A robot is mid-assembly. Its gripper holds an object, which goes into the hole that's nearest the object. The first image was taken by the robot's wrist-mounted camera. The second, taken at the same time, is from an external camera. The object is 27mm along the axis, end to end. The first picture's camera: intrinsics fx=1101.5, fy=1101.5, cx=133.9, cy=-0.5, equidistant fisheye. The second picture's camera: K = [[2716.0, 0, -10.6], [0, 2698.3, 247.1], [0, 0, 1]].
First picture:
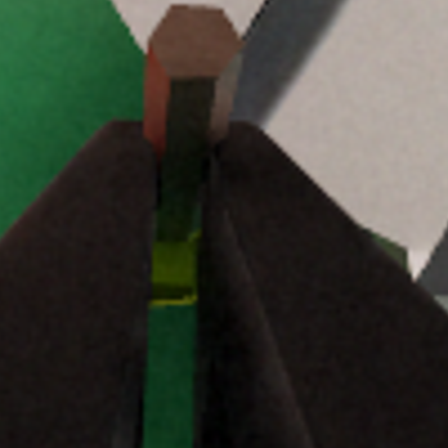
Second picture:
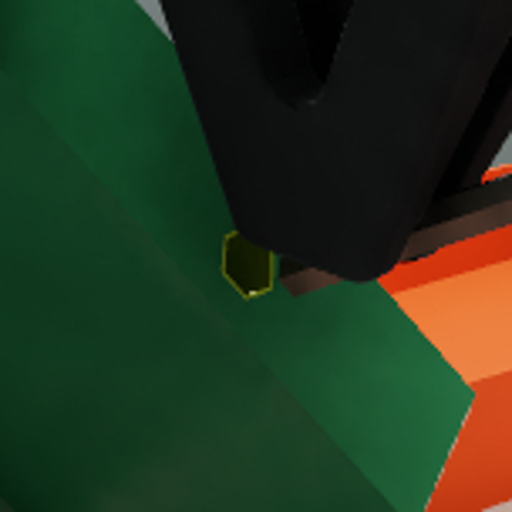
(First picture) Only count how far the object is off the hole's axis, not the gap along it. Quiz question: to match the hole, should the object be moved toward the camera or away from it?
Toward it
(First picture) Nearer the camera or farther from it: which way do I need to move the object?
Nearer the camera.
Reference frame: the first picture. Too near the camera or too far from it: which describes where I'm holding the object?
Too far from it.
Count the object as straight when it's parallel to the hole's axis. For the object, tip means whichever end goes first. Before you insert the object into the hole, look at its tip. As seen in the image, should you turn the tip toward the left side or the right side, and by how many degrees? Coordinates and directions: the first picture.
The right side, 1.9 degrees
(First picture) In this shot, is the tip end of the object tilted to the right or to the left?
It's tilted to the left.
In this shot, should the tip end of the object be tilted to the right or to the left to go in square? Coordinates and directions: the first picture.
It should be tilted to the right.
